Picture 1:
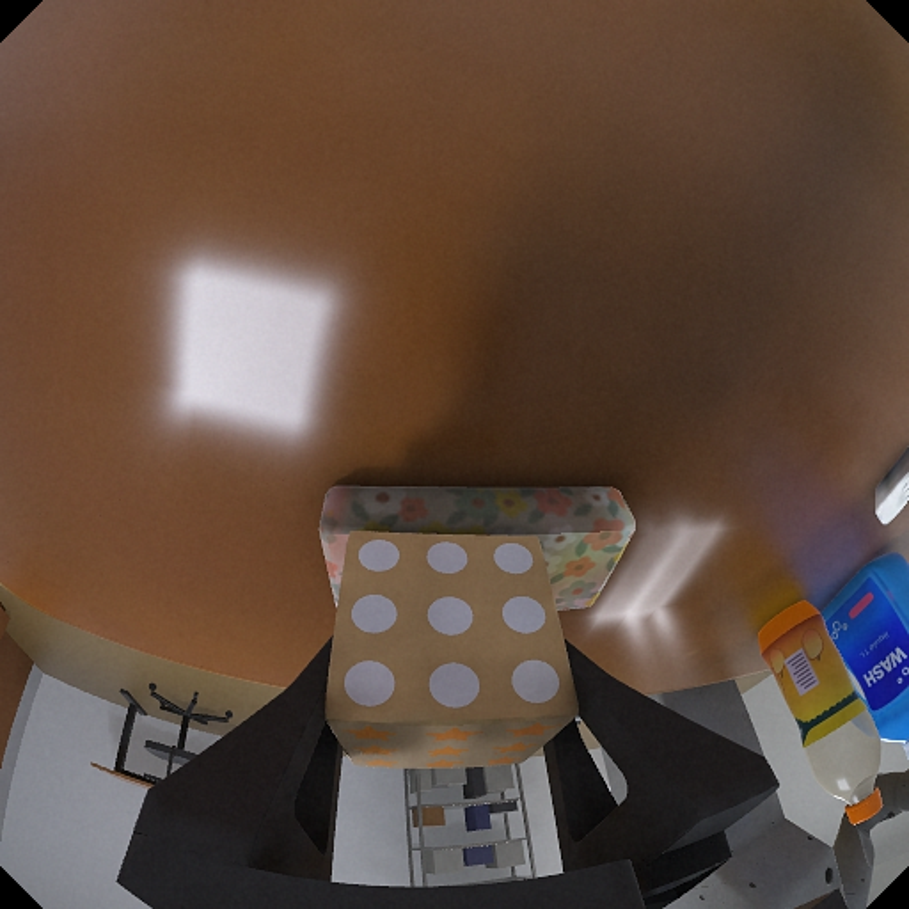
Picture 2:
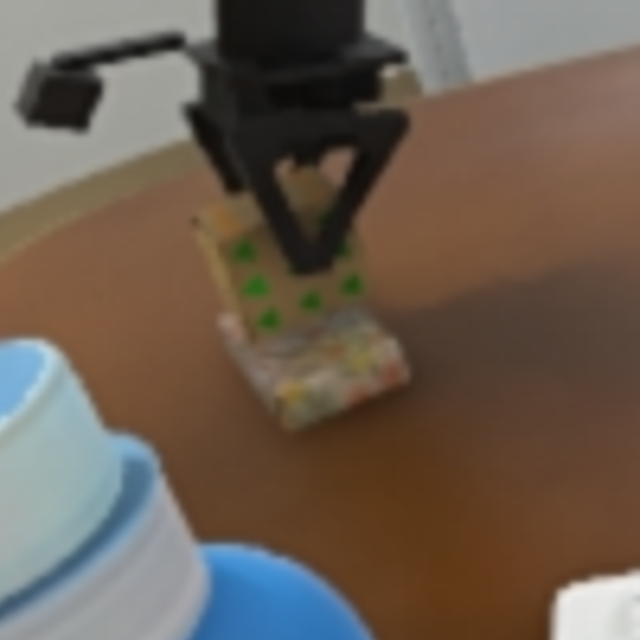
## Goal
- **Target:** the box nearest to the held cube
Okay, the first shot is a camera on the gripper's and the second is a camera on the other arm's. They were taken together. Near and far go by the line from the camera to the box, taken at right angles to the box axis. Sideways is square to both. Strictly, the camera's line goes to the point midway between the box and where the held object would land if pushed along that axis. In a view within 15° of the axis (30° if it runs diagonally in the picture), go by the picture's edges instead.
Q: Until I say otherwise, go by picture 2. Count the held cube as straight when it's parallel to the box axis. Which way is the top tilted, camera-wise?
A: Away from the camera.
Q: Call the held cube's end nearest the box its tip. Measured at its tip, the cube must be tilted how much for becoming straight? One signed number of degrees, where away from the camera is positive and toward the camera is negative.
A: +1.9°
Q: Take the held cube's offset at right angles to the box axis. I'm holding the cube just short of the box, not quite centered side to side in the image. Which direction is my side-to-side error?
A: Rightward.
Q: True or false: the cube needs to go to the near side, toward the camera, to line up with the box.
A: True
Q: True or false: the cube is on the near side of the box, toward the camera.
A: False
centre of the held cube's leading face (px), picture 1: [439, 587]
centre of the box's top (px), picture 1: [480, 580]
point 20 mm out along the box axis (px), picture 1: [487, 629]
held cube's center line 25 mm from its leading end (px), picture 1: [441, 655]
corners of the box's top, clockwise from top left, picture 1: [317, 528], [640, 524], [592, 608], [338, 618]
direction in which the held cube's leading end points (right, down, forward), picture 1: [-0.05, -0.61, 0.79]
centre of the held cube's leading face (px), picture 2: [301, 301]
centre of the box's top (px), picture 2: [302, 328]
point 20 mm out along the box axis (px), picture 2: [289, 292]
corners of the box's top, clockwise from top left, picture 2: [215, 318], [328, 269], [398, 342], [274, 396]
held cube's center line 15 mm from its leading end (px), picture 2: [291, 274]
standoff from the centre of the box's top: 6.2 mm
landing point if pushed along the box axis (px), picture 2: [305, 312]
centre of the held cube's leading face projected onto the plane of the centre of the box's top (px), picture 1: [437, 572]
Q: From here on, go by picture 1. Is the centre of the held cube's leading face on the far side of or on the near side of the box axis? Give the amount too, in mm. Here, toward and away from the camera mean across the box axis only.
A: 7.8 mm to the near side
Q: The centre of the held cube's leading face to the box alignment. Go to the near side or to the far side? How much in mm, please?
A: 7.8 mm to the far side
